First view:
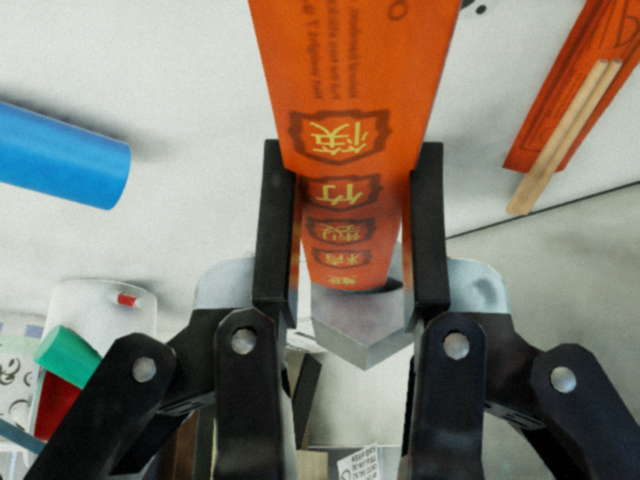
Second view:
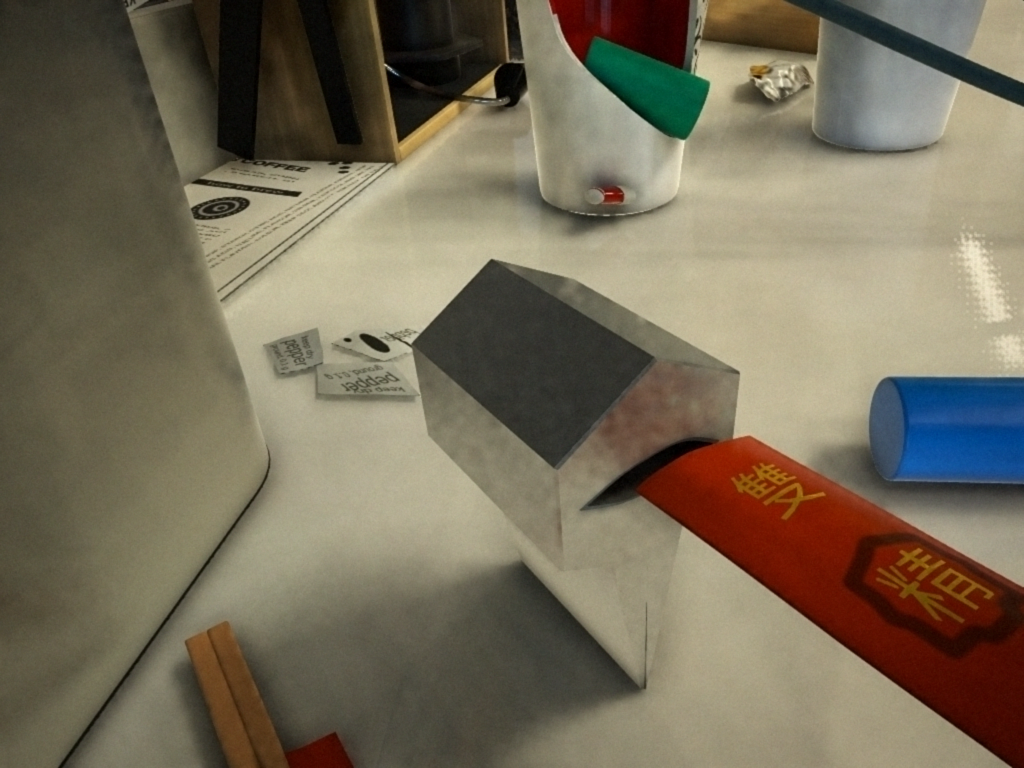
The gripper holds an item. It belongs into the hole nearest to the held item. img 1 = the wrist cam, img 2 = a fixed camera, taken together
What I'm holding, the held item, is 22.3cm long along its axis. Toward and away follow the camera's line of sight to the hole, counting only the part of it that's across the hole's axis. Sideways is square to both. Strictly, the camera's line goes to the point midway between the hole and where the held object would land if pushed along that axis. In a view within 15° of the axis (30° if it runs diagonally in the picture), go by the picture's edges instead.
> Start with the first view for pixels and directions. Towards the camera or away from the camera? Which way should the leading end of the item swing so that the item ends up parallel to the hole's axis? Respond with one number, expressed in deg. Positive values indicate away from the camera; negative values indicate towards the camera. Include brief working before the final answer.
If it were straight, the item would be seen about 17° from end-on
It's seen about 13° from end-on
Its tail end leans 17 - 13 = 4° towards the camera, so its leading end points away from the camera
Answer: -4
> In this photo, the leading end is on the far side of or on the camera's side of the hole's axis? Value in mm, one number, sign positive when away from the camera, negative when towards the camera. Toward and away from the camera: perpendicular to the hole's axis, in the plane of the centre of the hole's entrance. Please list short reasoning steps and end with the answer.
The first view: leading end at (347, 283), hole at (366, 283)
The second view: leading end at (692, 459), hole at (653, 471)
Let g be the gap along the axis, d the offset away from the first view's camera, and s the offset to the right in the first view
s ≈ -6.9 mm
In the first view it looks -0.5 mm out along the axis: 0.29 g + 0.95 d + 0.05 s = -0.5
In the second view it looks 4.1 mm out along the axis: 0.84 g + 0.41 d - 0.36 s = 4.1
Solving: g = 2.4 mm, d = -0.9 mm
Answer: -0.9
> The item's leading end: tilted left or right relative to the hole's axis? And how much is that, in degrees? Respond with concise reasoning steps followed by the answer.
Leading end at (347, 283)
50 mm back along its center line: (348, 243)
If it were straight, that would be at (347, 232)
The difference has a component of 1.6 px right
At about 3.49 px/mm, that's 1.6 / 3.49 = 0.5 mm
Its tail end leans asin(0.5 / 50) = 1° that way, so its leading end points left
Answer: Left, 1 degree
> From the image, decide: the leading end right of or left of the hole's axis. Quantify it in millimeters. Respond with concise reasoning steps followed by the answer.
Leading end at (347, 283), hole at (366, 283)
Gap along the axis ≈ 2.3 mm
Pushed straight in, it lands at (347, 285)
Its miss has a component of 19.0 px left
Scale that way ≈ 2.75 px/mm
Offset = 19.0 / 2.75 = 6.9 mm
Answer: Left, 6.9 mm
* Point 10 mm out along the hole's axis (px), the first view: (367, 275)
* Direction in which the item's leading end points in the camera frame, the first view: [0.04, 0.29, 0.96]
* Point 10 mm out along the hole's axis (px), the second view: (694, 503)
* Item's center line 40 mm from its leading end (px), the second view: (903, 594)
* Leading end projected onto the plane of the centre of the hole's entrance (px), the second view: (682, 453)
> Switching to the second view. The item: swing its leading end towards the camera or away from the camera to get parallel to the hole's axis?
Towards
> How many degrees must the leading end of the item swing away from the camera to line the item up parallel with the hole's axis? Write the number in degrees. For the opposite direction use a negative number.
-3
